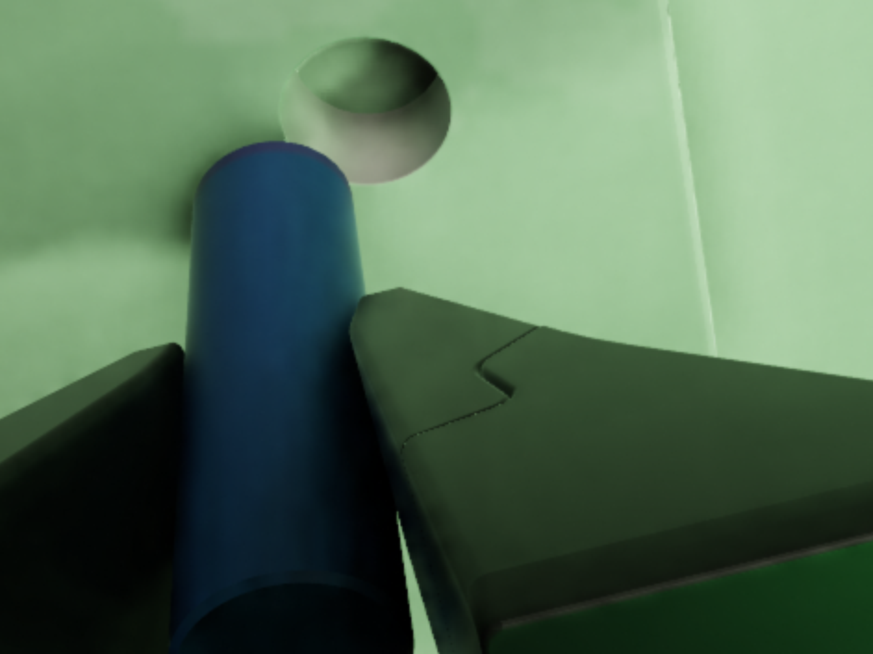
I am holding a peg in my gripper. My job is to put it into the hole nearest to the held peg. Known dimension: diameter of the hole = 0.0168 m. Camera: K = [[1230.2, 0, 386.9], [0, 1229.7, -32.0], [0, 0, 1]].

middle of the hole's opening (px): (365, 113)
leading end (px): (273, 205)
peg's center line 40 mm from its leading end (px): (285, 538)
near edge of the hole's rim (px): (373, 39)
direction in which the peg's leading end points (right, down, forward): [-0.10, -0.42, 0.90]
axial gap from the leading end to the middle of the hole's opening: 2.2 mm
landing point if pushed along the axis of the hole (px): (275, 193)
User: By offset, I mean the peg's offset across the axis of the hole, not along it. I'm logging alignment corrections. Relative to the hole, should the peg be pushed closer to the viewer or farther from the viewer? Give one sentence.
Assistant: It should be pushed closer to the viewer.
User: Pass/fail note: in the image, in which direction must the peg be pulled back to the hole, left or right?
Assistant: Right
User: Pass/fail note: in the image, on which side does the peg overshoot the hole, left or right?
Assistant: Left
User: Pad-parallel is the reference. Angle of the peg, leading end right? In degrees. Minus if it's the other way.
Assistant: 0
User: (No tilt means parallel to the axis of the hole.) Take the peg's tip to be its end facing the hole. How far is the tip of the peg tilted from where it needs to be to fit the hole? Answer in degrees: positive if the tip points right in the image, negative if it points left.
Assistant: -6°
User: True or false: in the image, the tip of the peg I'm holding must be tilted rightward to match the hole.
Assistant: True
